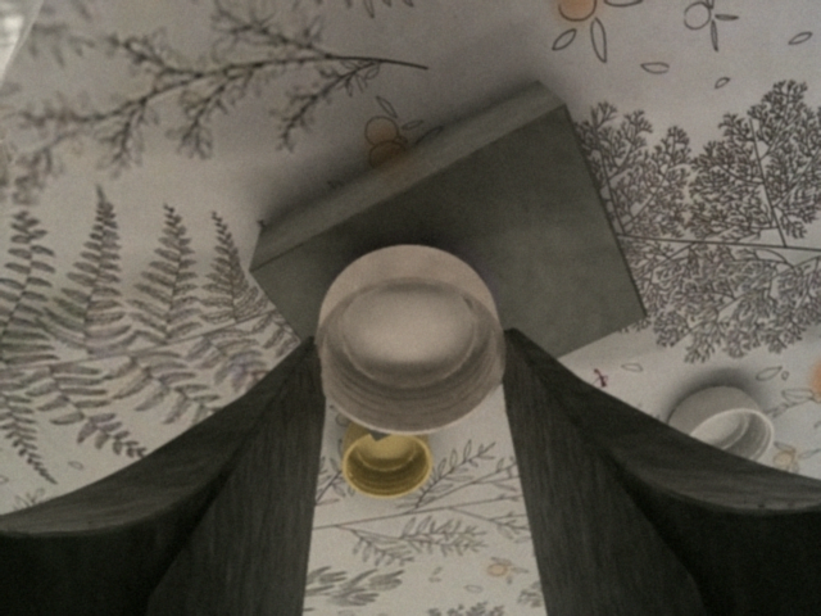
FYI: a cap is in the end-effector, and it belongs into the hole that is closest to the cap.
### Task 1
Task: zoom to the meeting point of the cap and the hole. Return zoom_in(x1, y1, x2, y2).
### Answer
zoom_in(170, 140, 550, 520)
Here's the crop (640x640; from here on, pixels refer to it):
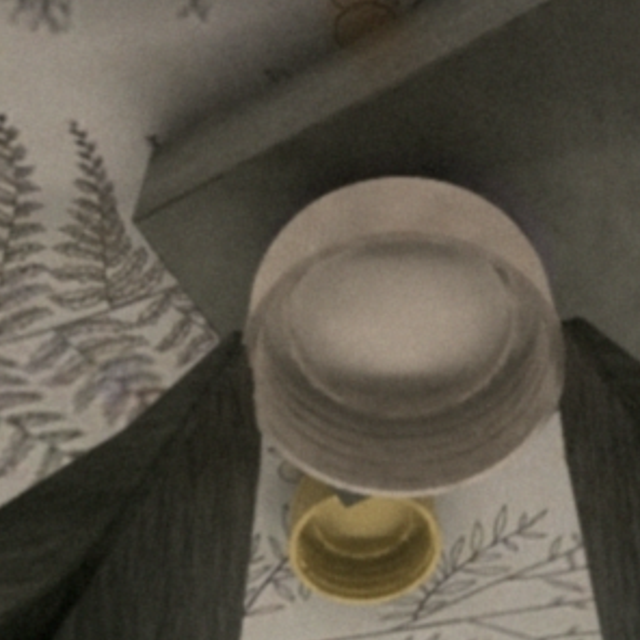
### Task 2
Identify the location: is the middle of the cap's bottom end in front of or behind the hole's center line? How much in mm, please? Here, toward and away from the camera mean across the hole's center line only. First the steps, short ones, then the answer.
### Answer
Leading end at (400, 304), hole at (407, 288)
Gap along the axis ≈ 21.0 mm
Pushed straight in, it lands at (390, 233)
Its miss has a component of 57.5 px toward the viewer
Scale that way ≈ 5.63 px/mm
Offset = 57.5 / 5.63 = 10.2 mm
So: in front, 10.2 mm
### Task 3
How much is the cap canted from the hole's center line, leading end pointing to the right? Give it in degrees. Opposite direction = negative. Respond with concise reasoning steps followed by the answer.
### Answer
Leading end at (400, 304)
10 mm back along its center line: (402, 345)
If it were straight, that would be at (406, 344)
The difference has a component of 4.3 px to the left
At about 7.77 px/mm, that's 4.3 / 7.77 = 0.6 mm
Its rear end leans asin(0.6 / 10) = 3° that way, so its leading end points to the right
So: 3
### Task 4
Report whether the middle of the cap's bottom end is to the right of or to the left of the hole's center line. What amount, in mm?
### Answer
left, 1.4 mm
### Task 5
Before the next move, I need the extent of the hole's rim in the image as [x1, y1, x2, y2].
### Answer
[276, 169, 535, 394]
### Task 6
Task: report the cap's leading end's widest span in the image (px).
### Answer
289 px
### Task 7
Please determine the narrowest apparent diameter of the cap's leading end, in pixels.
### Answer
244 px
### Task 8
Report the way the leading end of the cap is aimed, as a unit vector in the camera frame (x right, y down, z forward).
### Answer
[-0.02, -0.52, 0.86]
